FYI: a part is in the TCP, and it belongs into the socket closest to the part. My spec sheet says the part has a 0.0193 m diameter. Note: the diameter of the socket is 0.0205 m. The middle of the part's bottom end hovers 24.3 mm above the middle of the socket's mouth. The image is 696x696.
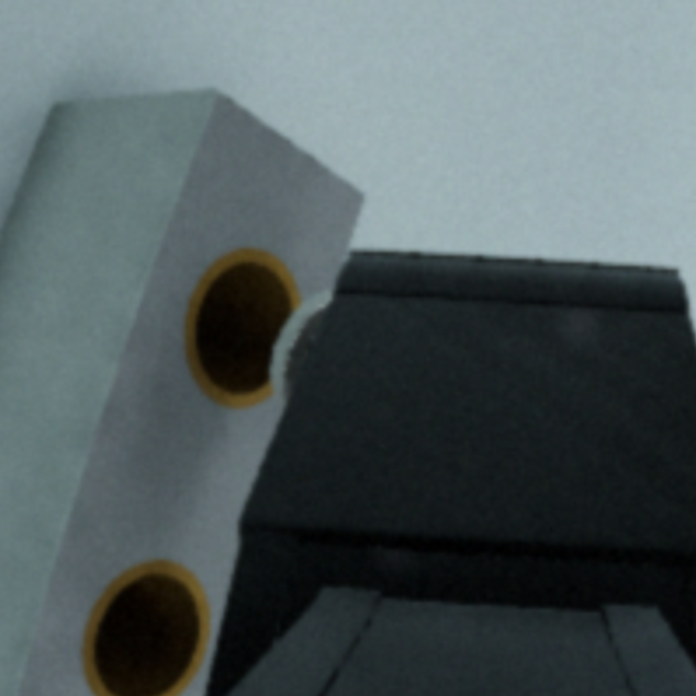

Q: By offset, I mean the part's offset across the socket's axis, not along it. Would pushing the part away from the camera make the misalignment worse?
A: No
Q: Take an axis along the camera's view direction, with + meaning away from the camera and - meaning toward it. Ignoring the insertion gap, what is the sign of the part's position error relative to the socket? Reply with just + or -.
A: -
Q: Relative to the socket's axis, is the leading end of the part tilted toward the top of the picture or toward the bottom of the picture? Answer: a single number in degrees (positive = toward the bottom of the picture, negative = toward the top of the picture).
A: -13
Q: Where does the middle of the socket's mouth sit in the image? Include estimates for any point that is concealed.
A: [246, 328]
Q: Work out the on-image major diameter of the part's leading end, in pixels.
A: 142 px
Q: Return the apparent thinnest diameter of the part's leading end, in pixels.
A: 99 px
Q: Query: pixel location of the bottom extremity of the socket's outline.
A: [236, 394]
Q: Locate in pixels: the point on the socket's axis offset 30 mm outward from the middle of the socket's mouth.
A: [393, 350]
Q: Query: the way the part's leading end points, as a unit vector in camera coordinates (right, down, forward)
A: [-0.73, -0.35, 0.59]
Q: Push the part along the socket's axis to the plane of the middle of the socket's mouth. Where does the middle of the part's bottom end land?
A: [209, 336]
